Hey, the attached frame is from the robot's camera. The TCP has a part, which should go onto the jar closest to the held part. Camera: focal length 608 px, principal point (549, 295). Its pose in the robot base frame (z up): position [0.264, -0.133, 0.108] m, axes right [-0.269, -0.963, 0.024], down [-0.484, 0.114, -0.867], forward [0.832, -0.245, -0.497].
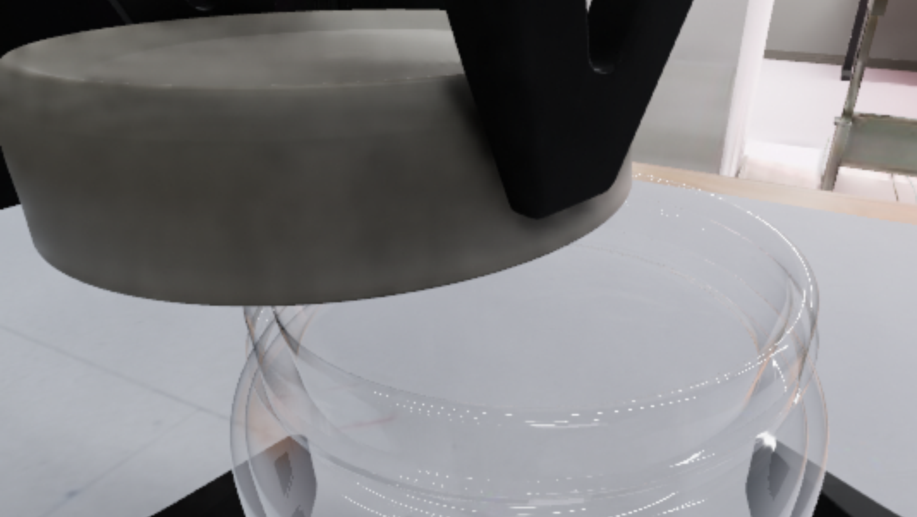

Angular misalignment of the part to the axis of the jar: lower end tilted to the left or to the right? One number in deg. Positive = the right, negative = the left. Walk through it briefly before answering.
Lower end at (363, 170)
20 mm back along its center line: (342, 33)
If it were straight, that would be at (345, 33)
The difference has a component of 3.3 px to the left
At about 7.35 px/mm, that's 3.3 / 7.35 = 0.4 mm
Its upper end leans asin(0.4 / 20) = 1° that way, so its lower end points to the right
So: 1
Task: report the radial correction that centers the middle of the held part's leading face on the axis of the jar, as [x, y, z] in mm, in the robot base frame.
[-24.5, -21.6, 0.0]
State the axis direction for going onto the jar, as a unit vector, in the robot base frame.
[0.00, 0.00, -1.00]
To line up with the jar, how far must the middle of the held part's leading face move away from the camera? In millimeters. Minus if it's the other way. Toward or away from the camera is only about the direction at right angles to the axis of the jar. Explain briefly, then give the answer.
Lower end at (363, 170), jar at (535, 240)
Gap along the axis ≈ 3.2 mm
Pushed straight on, it lands at (366, 190)
Its miss has a component of 57.0 px further from the camera
Scale that way ≈ 2.56 px/mm
Offset = 57.0 / 2.56 = 22.3 mm
So: -22.3
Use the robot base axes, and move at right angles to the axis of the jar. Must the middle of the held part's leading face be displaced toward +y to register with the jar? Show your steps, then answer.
Move to the right ≈ 23.9 mm, along [-0.10, -1.00, 0.00]
Move further from the camera ≈ -22.3 mm, along [1.00, -0.10, 0.00]
y: 23.9 × -1.0 + -22.3 × -0.1 = -21.7 mm
So: no
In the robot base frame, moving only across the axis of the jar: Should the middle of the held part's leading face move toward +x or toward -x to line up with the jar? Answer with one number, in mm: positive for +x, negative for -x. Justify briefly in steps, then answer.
Move to the right ≈ 23.9 mm, along [-0.10, -1.00, 0.00]
Move further from the camera ≈ -22.3 mm, along [1.00, -0.10, 0.00]
x: 23.9 × -0.1 + -22.3 × 1.0 = -24.7 mm
So: -24.7
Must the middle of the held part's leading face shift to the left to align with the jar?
no
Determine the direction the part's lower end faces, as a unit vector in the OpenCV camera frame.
[0.00, 0.87, 0.50]
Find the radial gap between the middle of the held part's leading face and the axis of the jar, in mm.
32.7 mm
